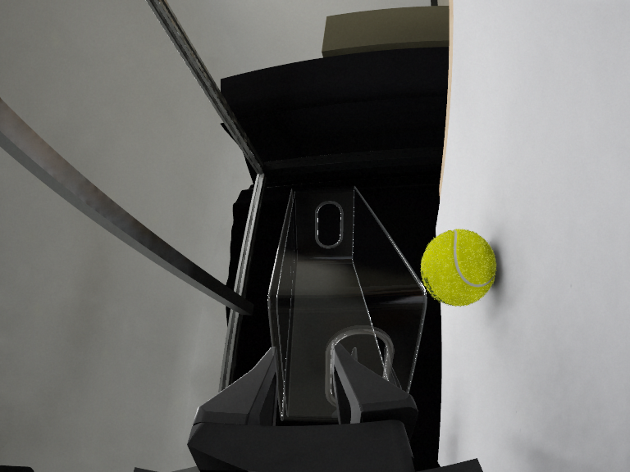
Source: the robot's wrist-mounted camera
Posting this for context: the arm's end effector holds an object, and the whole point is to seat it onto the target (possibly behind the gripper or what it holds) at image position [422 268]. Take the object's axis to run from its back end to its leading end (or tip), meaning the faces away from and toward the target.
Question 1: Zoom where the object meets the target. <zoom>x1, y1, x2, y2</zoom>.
<zoom>180, 132, 520, 472</zoom>
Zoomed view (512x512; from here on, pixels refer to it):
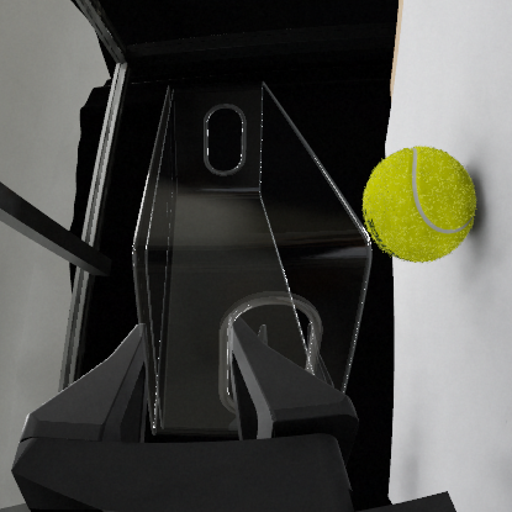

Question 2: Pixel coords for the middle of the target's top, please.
(364, 206)

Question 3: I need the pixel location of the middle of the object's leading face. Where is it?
(290, 206)

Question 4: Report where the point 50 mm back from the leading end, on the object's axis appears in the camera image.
(202, 209)

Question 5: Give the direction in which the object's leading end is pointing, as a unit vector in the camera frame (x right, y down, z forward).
[1.00, -0.02, 0.02]

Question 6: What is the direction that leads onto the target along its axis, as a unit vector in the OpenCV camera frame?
[0.97, -0.04, -0.25]

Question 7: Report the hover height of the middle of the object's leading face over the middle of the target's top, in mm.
42.2 mm

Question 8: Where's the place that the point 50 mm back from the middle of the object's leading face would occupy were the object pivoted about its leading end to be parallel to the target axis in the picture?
(205, 208)

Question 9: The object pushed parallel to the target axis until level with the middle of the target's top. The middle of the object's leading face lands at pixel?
(364, 204)

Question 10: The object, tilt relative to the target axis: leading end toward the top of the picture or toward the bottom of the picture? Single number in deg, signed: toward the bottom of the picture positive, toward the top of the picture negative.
-0.5

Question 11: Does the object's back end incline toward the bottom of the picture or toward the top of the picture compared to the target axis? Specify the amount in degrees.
Down, 0.5 deg

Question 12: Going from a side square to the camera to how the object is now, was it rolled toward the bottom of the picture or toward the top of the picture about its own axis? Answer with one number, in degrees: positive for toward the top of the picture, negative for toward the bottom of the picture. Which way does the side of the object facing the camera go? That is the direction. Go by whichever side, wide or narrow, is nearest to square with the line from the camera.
-25.9

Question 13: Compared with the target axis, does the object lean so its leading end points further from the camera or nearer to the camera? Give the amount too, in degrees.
Further, 15.7 deg

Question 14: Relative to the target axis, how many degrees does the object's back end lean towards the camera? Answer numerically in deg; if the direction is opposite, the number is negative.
15.7
